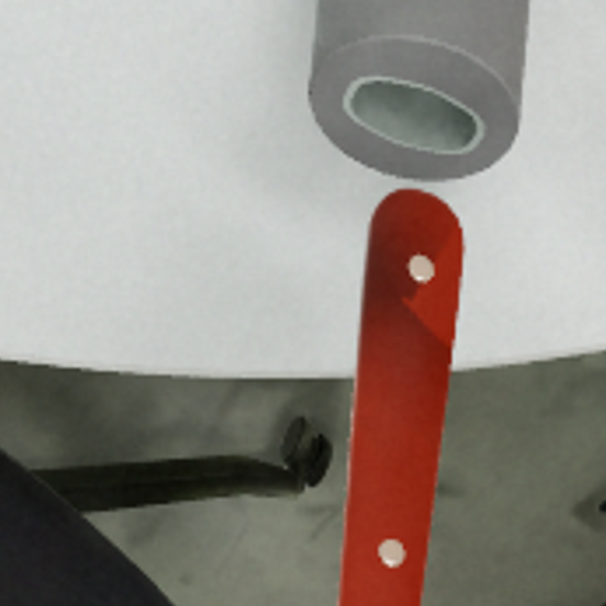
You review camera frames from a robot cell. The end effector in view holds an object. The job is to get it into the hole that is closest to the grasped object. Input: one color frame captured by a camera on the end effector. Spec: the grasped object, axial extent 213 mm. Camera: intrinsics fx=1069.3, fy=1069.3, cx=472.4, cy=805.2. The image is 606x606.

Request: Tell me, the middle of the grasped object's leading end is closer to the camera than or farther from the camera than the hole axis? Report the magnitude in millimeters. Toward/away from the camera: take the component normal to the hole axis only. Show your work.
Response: Leading end at (420, 193), hole at (414, 117)
Gap along the axis ≈ 14.1 mm
Pushed straight in, it lands at (427, 117)
Its miss has a component of 1.6 px closer to the camera
Scale that way ≈ 3.67 px/mm
Offset = 1.6 / 3.67 = 0.4 mm
Answer: Closer, 0.4 mm
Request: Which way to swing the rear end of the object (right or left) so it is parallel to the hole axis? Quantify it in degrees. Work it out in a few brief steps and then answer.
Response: Leading end at (420, 193)
50 mm back along its center line: (393, 466)
If it were straight, that would be at (396, 467)
The difference has a component of 2.9 px left
At about 5.63 px/mm, that's 2.9 / 5.63 = 0.5 mm
Its rear end leans asin(0.5 / 50) = 1° that way, so its leading end points right
Answer: Right, 1°
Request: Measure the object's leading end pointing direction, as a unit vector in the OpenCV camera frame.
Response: [0.10, -0.99, 0.04]
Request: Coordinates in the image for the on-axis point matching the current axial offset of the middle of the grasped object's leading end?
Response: (407, 193)
